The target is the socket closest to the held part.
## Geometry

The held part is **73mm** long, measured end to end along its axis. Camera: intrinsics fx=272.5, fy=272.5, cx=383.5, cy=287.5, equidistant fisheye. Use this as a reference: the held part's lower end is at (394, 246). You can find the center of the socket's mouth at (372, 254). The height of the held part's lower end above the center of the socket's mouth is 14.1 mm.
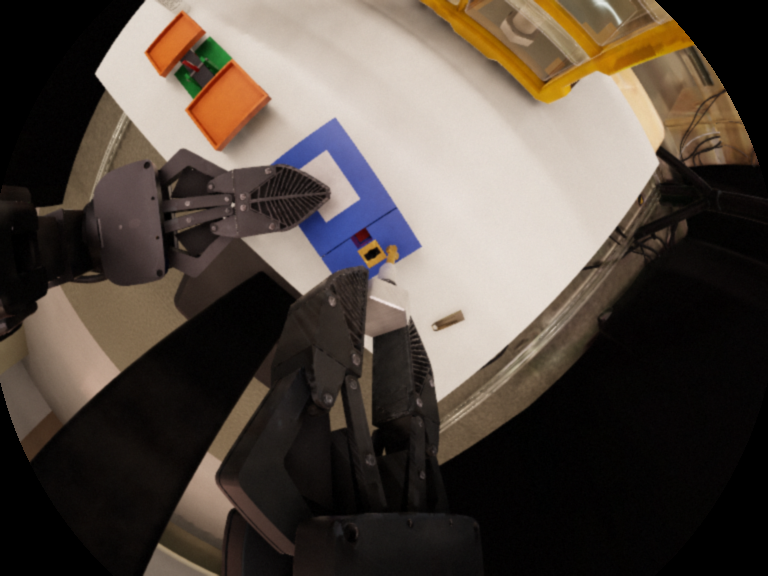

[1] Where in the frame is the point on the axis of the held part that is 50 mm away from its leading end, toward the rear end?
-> (382, 292)
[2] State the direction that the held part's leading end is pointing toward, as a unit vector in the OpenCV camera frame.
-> [0.17, -0.70, 0.69]
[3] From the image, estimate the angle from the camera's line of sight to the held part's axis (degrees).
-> 37 deg
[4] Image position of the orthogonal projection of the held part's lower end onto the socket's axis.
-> (371, 257)
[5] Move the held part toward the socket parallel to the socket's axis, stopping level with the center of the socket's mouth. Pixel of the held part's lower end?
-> (393, 243)
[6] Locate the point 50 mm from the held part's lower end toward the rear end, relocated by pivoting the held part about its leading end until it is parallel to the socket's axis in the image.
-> (397, 259)
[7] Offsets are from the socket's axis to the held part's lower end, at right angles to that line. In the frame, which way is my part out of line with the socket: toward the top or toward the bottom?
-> top
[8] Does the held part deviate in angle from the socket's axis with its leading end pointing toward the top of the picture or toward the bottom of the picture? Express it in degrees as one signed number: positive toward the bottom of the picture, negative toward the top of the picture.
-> -27
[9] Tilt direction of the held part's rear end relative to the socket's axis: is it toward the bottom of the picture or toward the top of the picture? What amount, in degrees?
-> Down, 27 deg
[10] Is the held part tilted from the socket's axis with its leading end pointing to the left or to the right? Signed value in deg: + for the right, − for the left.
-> 10
